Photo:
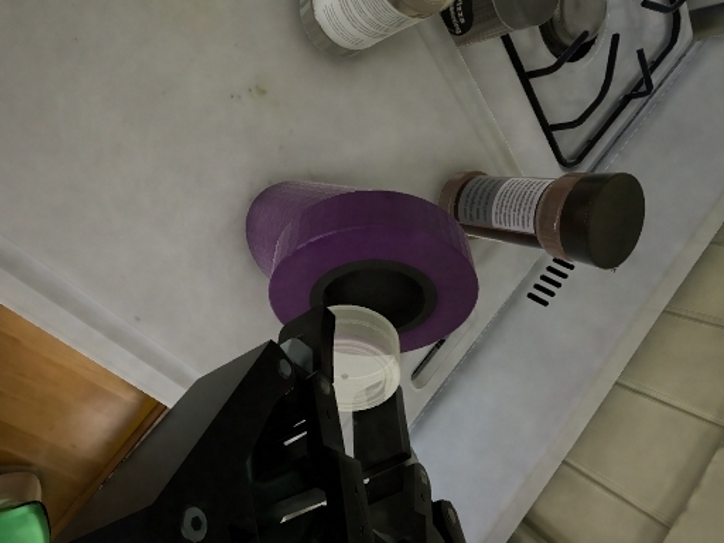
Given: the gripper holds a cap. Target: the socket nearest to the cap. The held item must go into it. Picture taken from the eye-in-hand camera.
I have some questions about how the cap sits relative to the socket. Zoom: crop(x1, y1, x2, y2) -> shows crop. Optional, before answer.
crop(180, 120, 490, 430)
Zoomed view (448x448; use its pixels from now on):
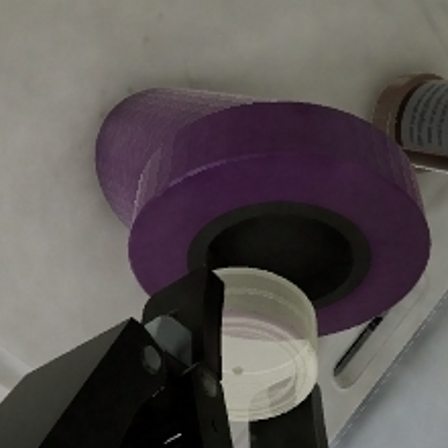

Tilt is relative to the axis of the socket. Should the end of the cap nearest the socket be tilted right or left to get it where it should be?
left

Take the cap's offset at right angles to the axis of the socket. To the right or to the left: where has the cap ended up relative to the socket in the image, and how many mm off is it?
To the left, 11 mm

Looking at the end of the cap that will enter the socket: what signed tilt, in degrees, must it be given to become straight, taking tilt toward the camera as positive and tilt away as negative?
12°

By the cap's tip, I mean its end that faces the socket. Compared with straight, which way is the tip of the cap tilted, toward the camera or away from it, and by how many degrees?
Away from the camera, 12°

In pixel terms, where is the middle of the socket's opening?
(279, 264)

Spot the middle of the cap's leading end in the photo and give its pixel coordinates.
(241, 324)

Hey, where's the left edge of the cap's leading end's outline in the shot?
(167, 322)

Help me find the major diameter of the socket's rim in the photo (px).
150 px

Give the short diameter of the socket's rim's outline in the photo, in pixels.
92 px

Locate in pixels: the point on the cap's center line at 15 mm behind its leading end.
(238, 363)

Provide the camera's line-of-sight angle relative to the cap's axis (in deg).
46°

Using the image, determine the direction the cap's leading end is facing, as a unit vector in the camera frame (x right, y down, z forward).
[0.03, -0.59, 0.81]

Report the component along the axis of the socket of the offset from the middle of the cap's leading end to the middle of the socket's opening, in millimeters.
23 mm

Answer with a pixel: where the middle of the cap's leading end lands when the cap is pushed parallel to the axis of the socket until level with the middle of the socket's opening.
(243, 262)

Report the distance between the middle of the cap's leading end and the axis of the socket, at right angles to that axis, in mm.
11 mm
